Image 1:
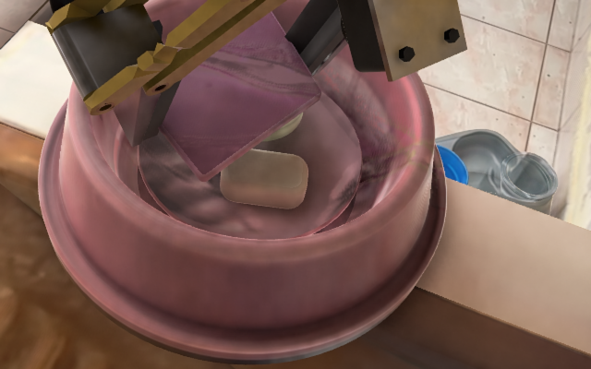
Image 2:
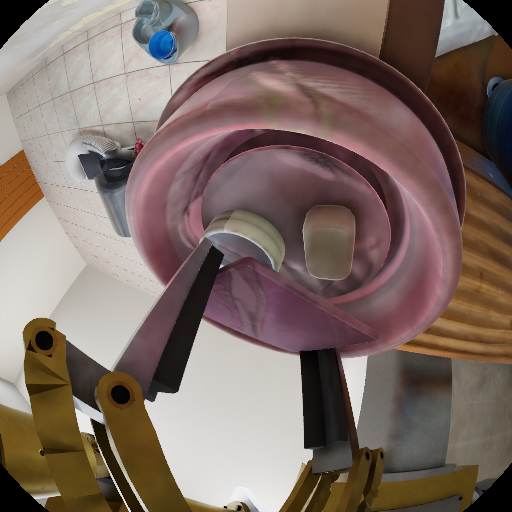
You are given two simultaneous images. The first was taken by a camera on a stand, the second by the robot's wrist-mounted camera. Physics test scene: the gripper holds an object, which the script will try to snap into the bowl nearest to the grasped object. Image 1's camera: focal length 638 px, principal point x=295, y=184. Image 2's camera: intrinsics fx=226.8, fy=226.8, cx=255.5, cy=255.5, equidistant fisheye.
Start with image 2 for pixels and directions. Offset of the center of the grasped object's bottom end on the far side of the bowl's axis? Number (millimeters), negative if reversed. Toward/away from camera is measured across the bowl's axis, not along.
13

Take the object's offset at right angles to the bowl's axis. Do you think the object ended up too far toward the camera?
No

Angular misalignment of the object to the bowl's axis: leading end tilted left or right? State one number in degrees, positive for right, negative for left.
0
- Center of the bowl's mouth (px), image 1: x=257, y=96
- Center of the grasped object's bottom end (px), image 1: x=229, y=85
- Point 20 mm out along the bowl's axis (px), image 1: x=260, y=65
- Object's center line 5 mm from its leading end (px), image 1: x=230, y=77
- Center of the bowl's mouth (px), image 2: x=270, y=294
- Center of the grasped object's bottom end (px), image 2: x=268, y=311
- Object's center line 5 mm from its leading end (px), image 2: x=265, y=319
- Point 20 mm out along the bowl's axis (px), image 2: x=257, y=332
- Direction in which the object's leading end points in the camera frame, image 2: [0.31, -0.72, 0.62]
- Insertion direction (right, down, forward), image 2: [0.31, -0.72, 0.63]
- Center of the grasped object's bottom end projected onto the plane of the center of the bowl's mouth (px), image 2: x=269, y=308
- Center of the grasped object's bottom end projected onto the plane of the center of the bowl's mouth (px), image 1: x=229, y=88
